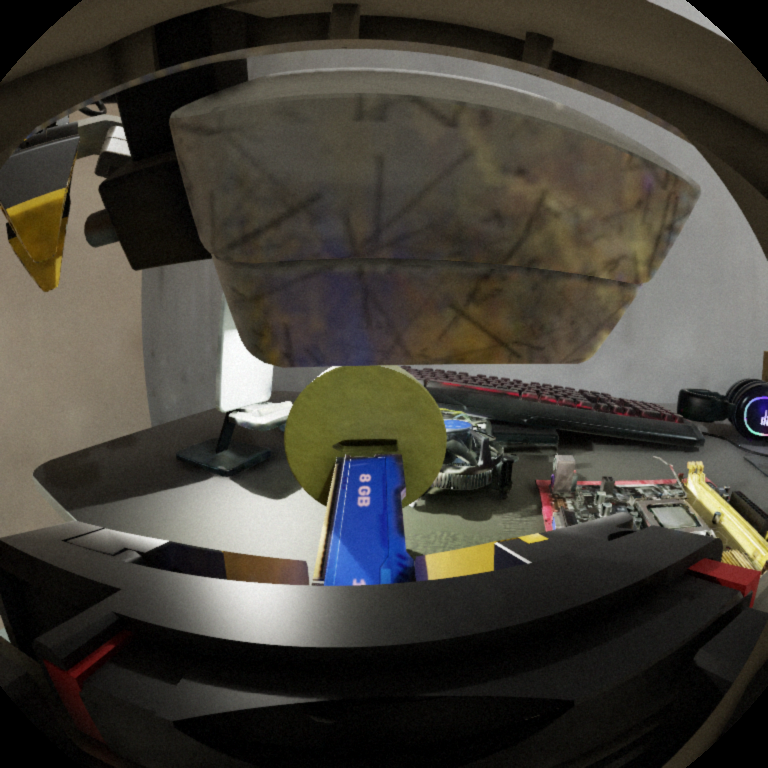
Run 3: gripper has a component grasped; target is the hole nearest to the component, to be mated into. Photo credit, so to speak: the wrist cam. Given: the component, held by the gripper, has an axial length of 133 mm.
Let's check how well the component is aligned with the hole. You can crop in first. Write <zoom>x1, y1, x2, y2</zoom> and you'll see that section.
<zoom>230, 410, 440, 620</zoom>
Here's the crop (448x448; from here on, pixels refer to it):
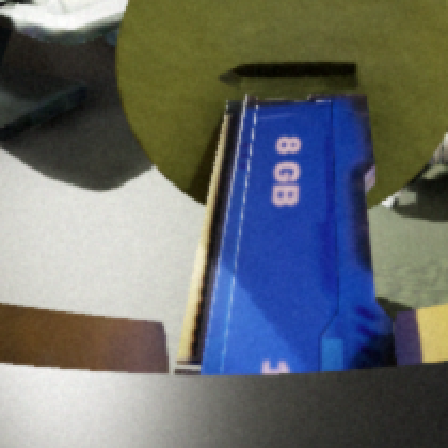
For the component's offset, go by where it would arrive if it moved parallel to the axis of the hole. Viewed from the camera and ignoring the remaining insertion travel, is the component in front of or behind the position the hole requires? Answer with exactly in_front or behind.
behind
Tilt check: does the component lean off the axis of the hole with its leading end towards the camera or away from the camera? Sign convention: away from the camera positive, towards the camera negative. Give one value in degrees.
-10
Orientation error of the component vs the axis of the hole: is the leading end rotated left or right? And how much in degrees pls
right, 1 deg
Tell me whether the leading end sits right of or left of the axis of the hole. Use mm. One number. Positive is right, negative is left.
2
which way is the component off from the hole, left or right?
right
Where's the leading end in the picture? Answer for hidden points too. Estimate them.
[296, 102]
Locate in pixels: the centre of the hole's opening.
[288, 77]
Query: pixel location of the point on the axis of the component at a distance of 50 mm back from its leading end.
[289, 245]
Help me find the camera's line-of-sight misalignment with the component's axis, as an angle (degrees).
32 deg
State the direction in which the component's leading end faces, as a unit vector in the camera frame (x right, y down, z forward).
[-0.01, -0.33, 0.95]
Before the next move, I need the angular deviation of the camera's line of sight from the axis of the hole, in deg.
19 deg
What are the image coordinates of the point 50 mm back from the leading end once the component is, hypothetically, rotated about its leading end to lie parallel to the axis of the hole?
[296, 205]
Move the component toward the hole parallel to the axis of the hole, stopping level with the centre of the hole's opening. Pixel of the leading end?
[296, 99]
